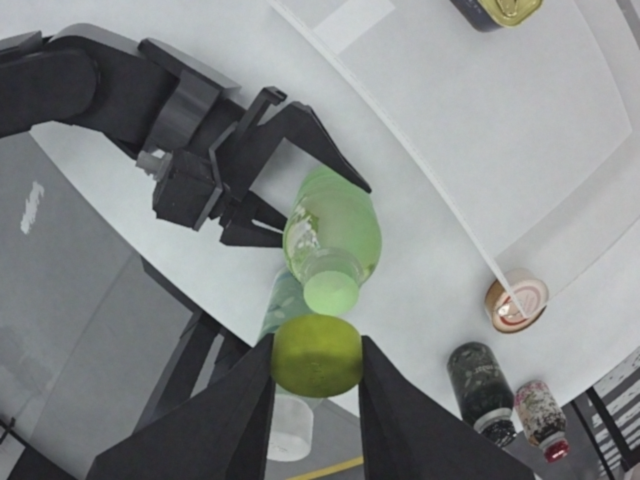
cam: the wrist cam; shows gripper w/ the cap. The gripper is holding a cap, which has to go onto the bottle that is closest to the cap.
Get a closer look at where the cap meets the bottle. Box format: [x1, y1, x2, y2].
[180, 180, 420, 420]
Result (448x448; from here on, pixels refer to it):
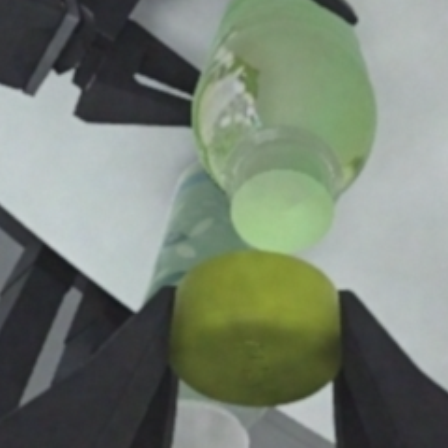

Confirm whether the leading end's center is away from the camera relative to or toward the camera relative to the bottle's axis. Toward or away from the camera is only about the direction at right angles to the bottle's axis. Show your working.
Leading end at [257, 307], bottle at [282, 214]
Gap along the axis ≈ 41.6 mm
Pushed straight on, it lands at [264, 186]
Its miss has a component of 26.4 px toward the camera
Scale that way ≈ 3.39 px/mm
Offset = 26.4 / 3.39 = 7.8 mm
So: Toward

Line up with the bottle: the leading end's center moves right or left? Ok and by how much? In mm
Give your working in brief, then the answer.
Leading end at [257, 307], bottle at [282, 214]
Gap along the axis ≈ 41.6 mm
Pushed straight on, it lands at [264, 186]
Its miss has a component of 18.8 px left
Scale that way ≈ 4.09 px/mm
Offset = 18.8 / 4.09 = 4.6 mm
So: Right, 4.6 mm

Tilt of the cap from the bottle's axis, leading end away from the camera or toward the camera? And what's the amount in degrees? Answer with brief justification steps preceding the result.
If it were straight, the cap would be seen about 44° from end-on
It's seen about 51° from end-on
Its tail end leans 51 - 44 = 7° away from the camera, so its leading end points toward the camera
So: Toward, 7°

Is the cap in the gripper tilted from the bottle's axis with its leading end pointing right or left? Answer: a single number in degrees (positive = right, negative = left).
-1
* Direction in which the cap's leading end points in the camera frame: [0.03, -0.53, 0.85]
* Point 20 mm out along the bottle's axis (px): [281, 265]
